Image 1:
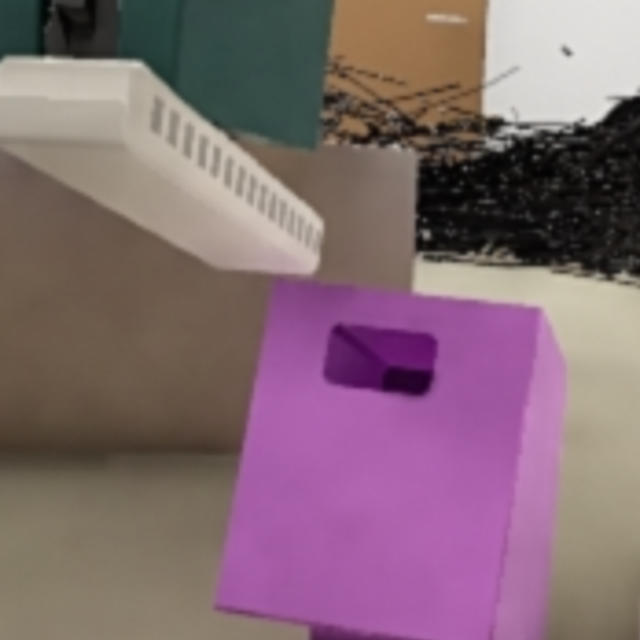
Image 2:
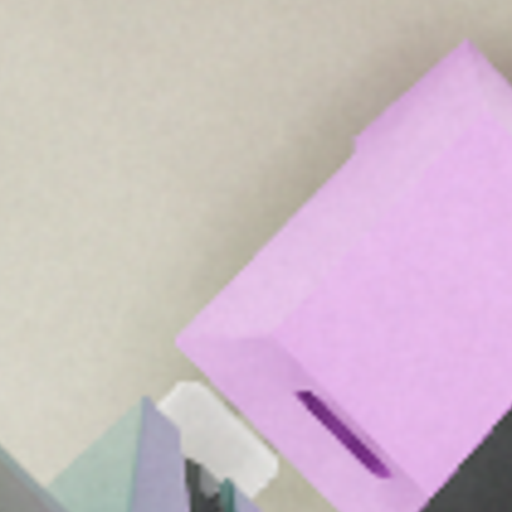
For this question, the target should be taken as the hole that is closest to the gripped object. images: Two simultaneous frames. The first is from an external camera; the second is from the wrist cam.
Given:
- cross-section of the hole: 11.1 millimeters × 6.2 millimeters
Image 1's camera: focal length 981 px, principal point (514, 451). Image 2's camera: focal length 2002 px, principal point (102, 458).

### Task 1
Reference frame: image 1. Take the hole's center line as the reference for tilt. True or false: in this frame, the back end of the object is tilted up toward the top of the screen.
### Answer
False

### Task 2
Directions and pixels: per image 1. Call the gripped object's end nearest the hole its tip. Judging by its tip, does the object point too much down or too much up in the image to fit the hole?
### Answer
up

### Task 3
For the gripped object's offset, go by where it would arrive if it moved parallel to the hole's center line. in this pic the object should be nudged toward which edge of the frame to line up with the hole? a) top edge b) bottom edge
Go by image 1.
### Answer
b

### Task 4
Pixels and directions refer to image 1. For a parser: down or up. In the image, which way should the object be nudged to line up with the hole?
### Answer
down

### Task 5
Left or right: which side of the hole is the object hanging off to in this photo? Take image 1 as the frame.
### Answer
left

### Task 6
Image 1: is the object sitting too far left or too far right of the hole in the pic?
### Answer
too far left
